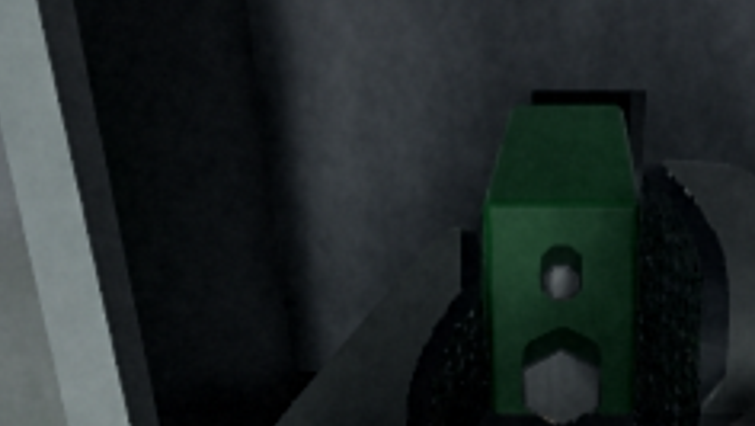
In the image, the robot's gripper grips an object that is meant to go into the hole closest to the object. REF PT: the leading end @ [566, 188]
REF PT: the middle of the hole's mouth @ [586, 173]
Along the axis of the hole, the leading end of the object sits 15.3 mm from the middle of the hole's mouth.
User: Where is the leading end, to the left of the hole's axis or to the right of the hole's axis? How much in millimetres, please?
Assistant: 4 mm left
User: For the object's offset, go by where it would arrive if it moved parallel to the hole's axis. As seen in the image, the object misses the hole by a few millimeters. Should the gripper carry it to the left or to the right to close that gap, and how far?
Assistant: To the right, 4 mm
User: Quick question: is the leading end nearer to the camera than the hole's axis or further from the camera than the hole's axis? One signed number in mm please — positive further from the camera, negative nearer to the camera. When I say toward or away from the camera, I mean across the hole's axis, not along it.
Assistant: -3
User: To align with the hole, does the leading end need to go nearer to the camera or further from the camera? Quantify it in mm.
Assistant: 3 mm further
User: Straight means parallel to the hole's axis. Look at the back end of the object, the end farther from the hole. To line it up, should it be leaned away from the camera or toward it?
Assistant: Away
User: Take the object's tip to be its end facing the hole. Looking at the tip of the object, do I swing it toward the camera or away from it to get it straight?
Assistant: Toward
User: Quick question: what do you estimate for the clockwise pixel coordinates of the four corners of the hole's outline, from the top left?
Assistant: [530, 89], [646, 89], [638, 251], [531, 251]
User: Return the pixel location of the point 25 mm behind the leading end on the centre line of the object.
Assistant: [564, 241]
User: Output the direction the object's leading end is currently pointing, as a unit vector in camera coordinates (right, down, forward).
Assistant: [0.02, -0.40, 0.92]
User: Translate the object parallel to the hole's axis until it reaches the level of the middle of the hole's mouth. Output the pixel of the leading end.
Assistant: [563, 161]
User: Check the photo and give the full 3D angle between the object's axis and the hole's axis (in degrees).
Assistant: 3.4
